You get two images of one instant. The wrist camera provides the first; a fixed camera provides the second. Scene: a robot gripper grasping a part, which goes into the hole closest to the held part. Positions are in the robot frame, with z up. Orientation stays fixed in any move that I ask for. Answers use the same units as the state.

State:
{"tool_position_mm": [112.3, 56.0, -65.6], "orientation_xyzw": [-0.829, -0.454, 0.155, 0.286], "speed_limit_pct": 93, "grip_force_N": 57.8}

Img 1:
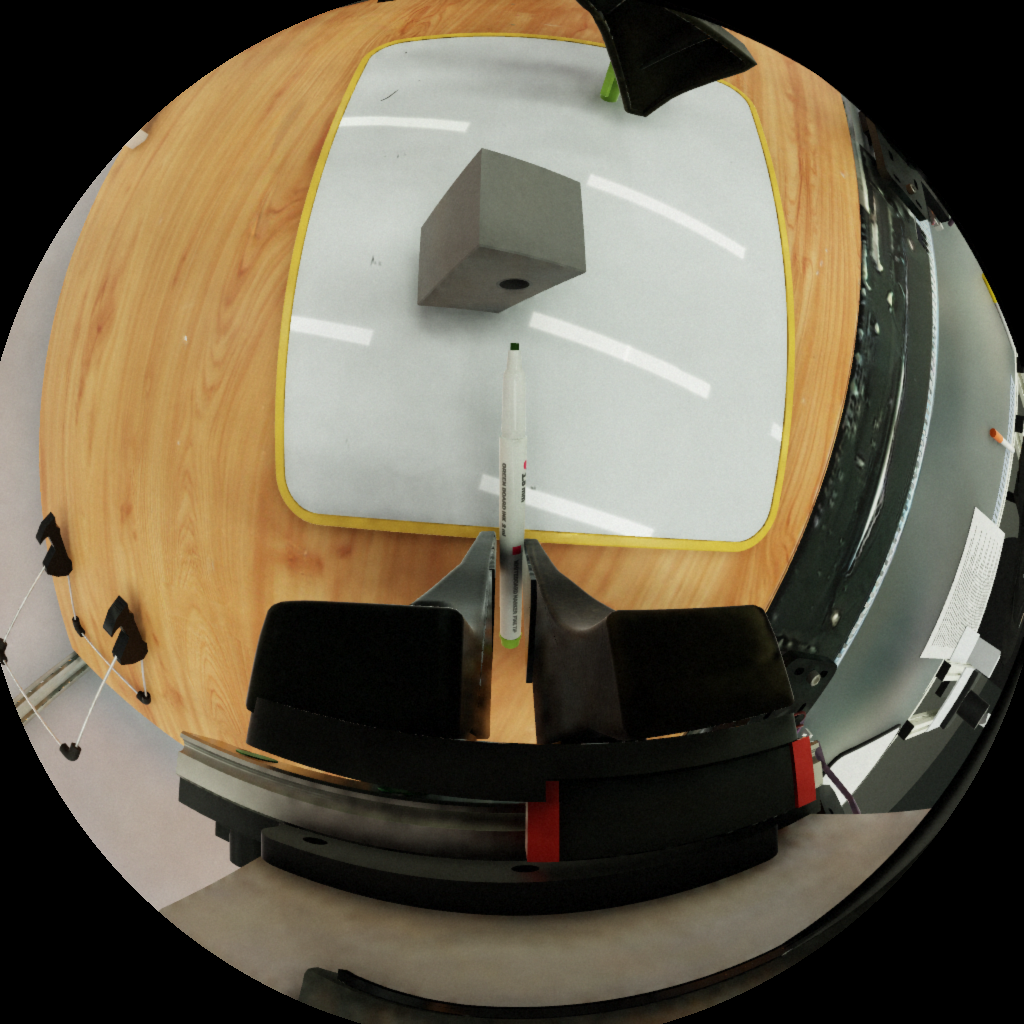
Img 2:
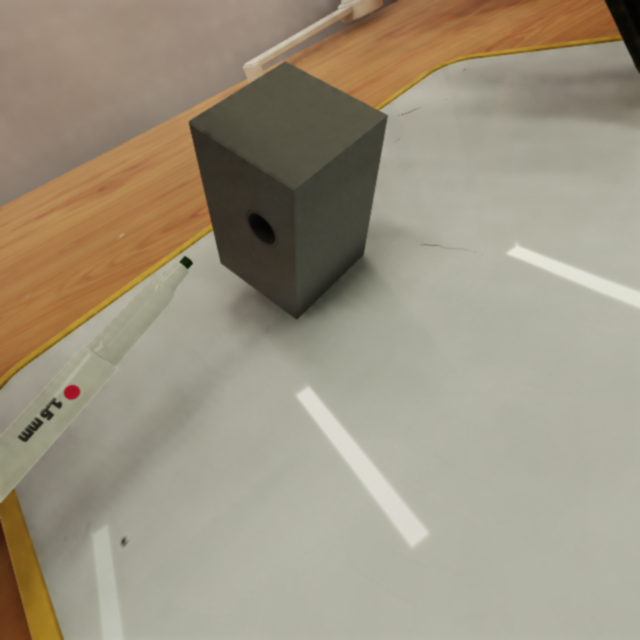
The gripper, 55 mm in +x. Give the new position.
[167.3, 56.0, -65.6]
